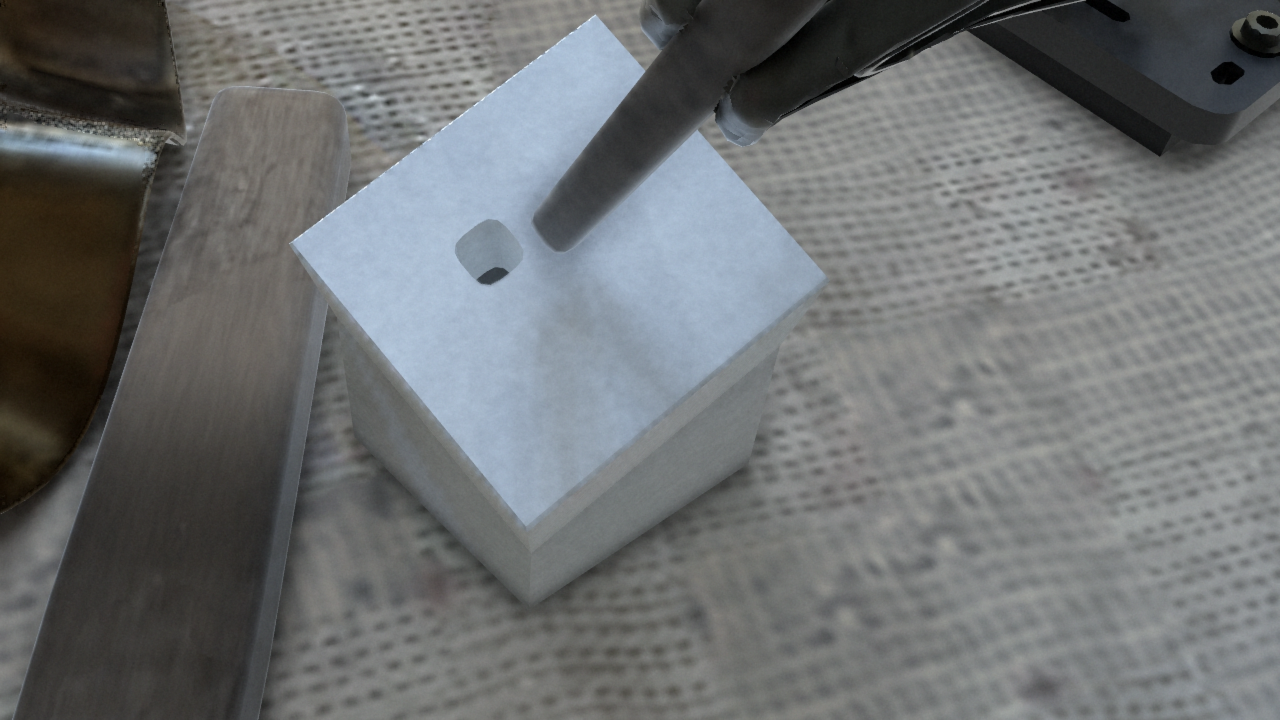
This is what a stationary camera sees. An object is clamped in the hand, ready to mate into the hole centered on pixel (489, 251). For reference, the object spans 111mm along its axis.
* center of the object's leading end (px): [559, 225]
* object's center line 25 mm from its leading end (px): [604, 177]
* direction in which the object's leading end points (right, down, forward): [-0.27, 0.13, 0.95]
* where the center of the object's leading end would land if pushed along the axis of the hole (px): [559, 246]
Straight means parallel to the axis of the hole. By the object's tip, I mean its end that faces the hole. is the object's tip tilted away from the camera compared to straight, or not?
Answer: yes
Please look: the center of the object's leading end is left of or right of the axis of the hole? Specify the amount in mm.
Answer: right, 10.0 mm
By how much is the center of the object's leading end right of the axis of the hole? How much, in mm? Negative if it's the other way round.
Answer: 10.0
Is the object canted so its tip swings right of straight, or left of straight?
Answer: Left
